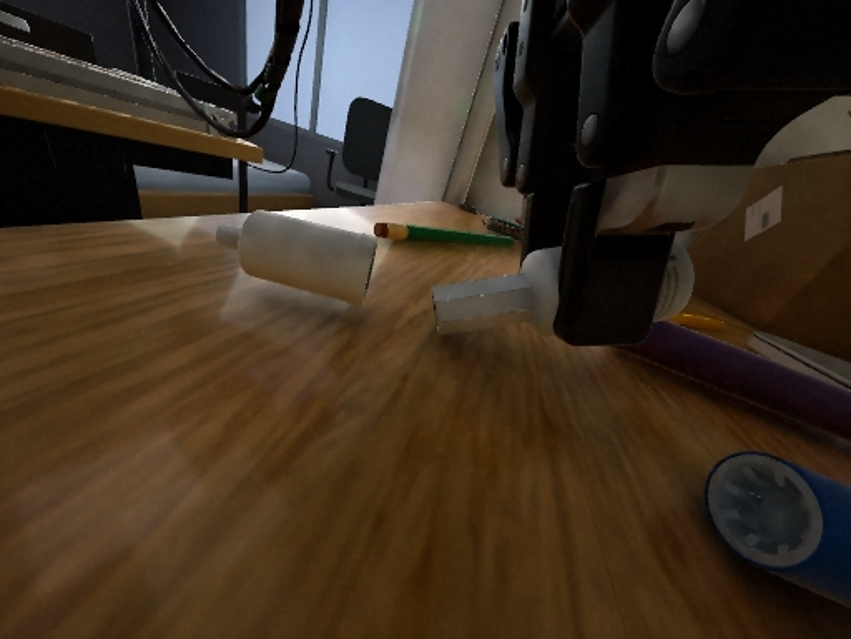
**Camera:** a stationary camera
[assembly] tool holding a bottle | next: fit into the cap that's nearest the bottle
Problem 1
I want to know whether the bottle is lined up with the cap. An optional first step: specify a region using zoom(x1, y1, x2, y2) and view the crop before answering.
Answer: zoom(320, 100, 670, 450)
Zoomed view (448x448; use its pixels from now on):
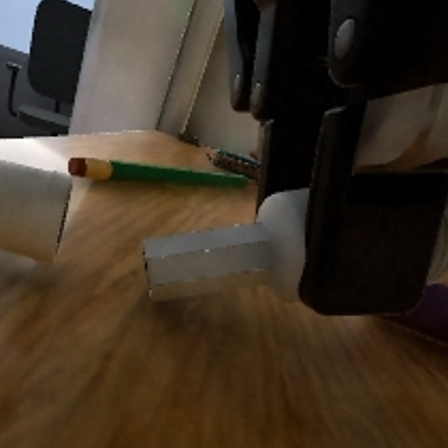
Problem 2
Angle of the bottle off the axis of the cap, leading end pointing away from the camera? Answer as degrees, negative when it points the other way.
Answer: 9.3
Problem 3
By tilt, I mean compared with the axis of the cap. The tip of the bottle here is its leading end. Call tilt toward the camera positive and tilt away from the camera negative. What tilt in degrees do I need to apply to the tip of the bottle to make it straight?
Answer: +9.3°
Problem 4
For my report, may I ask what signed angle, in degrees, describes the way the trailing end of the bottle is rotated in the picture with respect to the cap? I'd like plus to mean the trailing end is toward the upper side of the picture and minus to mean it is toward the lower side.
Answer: +22.5°
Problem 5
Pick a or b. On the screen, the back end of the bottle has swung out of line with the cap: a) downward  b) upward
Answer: b
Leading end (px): (146, 269)
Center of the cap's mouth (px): (63, 221)
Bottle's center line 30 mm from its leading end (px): (276, 250)
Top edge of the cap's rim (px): (72, 183)
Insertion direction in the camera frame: [-0.96, -0.22, -0.18]
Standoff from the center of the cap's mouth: 20.5 mm
